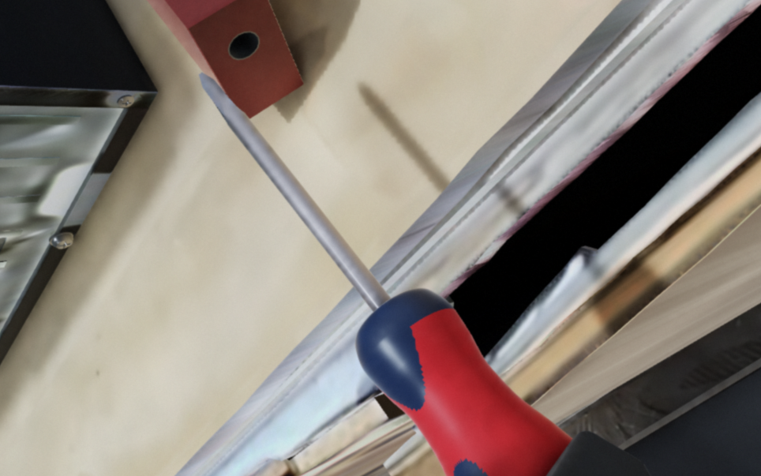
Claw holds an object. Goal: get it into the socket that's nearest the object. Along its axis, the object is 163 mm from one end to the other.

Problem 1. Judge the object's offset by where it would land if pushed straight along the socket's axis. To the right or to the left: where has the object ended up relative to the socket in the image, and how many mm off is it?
To the left, 12 mm

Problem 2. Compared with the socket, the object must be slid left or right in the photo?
Right

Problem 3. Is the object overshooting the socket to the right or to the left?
left

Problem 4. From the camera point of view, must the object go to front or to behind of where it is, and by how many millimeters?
To behind, 12 mm

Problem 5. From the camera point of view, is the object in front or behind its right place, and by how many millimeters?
In front, 12 mm
